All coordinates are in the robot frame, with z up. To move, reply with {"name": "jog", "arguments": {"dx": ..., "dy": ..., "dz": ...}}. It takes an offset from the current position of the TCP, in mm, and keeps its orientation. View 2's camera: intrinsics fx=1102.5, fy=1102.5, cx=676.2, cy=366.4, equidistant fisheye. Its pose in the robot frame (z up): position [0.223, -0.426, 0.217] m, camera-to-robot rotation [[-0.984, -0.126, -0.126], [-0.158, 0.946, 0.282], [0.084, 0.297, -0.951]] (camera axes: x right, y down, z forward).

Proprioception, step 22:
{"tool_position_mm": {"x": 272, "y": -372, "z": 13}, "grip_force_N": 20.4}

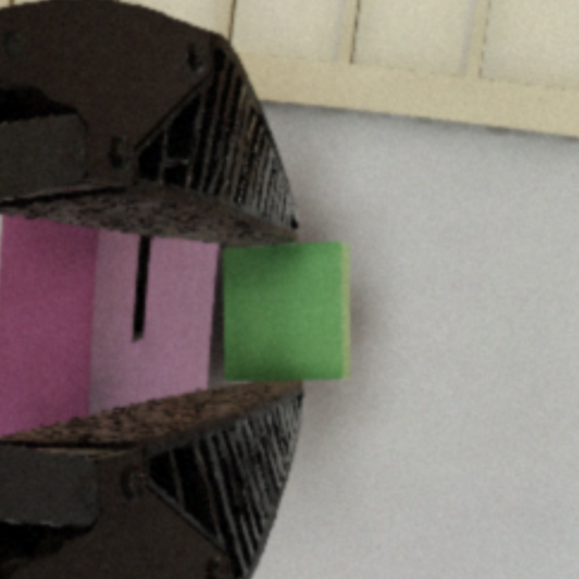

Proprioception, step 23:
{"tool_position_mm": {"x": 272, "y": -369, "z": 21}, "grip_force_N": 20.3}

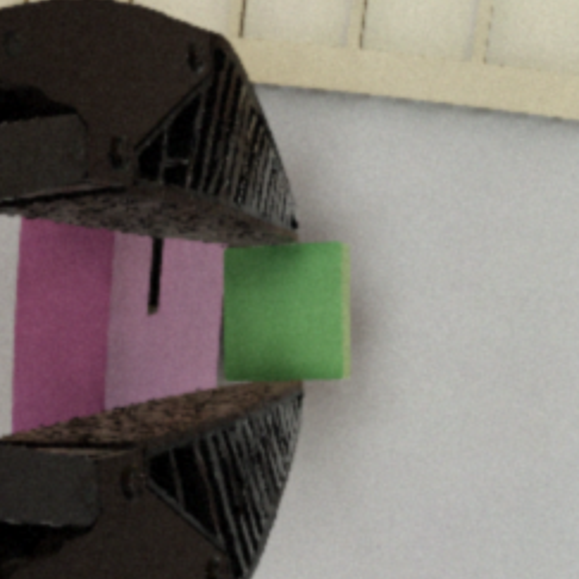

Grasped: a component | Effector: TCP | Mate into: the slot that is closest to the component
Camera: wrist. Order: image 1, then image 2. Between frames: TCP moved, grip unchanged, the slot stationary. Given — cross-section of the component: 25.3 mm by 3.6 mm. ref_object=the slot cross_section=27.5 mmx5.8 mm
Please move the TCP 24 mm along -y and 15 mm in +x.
{"name": "jog", "arguments": {"dx": 15, "dy": -24, "dz": 0}}

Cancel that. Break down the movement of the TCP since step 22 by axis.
{"x": 0, "y": 3, "z": 8}
